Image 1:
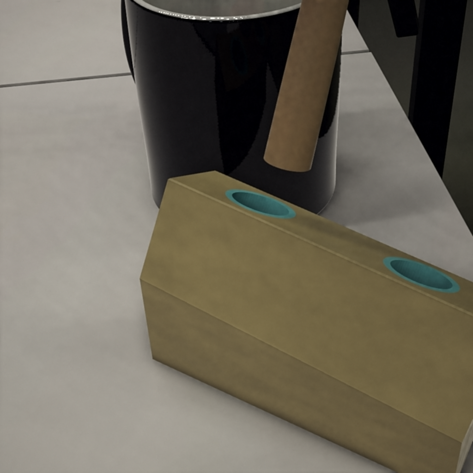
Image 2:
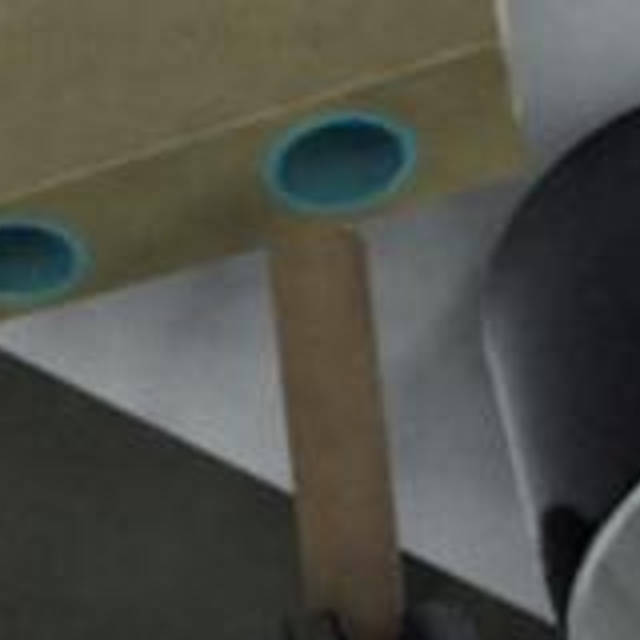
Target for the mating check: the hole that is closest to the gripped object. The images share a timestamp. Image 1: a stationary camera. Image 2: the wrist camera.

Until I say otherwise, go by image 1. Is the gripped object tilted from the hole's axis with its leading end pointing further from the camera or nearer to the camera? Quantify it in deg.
6° further
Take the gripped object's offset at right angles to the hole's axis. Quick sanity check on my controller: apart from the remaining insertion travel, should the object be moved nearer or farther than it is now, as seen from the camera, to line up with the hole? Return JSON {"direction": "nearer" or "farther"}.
{"direction": "farther"}
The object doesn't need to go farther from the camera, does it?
Yes, it does.
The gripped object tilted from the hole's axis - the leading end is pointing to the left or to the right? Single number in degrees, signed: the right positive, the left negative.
+5
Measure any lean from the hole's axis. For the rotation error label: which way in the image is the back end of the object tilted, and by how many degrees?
Left, 5°
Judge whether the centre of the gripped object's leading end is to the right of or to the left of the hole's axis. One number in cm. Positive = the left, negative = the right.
-0.39
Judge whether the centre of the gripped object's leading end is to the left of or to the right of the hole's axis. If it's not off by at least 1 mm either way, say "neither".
Right
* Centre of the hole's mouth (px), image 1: (260, 203)
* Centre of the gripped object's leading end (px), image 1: (287, 162)
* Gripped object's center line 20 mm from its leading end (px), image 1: (302, 99)
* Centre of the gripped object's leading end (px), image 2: (317, 260)
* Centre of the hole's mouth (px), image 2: (340, 164)
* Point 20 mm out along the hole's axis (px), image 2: (352, 282)
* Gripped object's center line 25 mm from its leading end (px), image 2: (333, 401)
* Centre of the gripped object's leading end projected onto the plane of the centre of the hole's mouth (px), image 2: (309, 169)
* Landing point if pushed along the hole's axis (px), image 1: (271, 209)
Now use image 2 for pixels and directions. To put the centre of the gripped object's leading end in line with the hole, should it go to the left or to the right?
Right
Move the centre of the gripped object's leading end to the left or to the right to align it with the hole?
Right
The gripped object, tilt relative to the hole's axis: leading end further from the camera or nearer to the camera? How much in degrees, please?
7° further
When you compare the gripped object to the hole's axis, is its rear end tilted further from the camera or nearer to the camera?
Nearer
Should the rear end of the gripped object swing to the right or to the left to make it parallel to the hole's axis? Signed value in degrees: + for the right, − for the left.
-1
